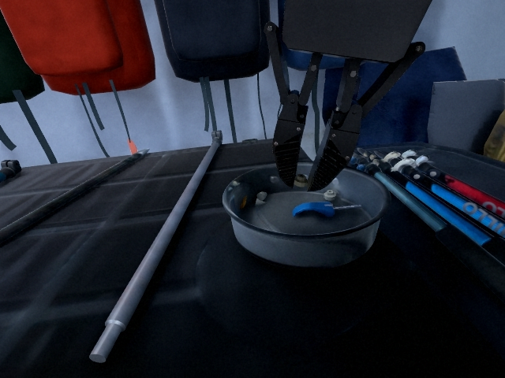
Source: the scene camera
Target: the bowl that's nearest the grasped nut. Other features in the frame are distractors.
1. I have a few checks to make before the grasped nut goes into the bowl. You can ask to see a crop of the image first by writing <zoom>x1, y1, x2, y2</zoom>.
<zoom>140, 40, 450, 350</zoom>
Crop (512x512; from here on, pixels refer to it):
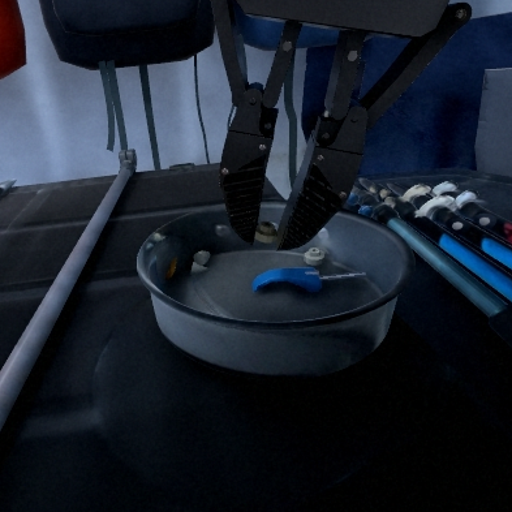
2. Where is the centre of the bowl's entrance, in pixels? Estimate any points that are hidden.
(265, 245)
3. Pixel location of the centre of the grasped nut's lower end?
(264, 237)
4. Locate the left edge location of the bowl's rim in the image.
(148, 245)
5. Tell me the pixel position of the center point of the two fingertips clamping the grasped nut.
(265, 239)
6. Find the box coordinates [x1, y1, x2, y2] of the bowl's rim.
[144, 200, 403, 321]
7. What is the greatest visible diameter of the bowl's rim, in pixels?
259 px
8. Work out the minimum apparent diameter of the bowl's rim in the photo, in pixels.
121 px
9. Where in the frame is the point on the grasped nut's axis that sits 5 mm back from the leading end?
(266, 230)
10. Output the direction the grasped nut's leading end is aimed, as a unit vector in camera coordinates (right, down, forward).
[-0.13, 0.84, 0.52]
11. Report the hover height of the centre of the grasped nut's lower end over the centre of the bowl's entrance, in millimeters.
5 mm
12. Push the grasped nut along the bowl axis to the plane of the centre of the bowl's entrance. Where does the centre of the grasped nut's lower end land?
(264, 244)
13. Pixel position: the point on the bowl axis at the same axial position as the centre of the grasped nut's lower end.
(265, 238)
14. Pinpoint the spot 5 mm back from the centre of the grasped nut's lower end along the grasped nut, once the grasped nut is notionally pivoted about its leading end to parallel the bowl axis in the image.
(264, 229)
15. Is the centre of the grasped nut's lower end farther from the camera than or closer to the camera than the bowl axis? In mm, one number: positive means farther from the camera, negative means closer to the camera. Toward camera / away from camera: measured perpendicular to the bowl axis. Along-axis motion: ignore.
1
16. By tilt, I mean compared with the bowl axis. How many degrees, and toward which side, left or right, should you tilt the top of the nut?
13 degrees, left
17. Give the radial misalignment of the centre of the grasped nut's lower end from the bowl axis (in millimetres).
1 mm
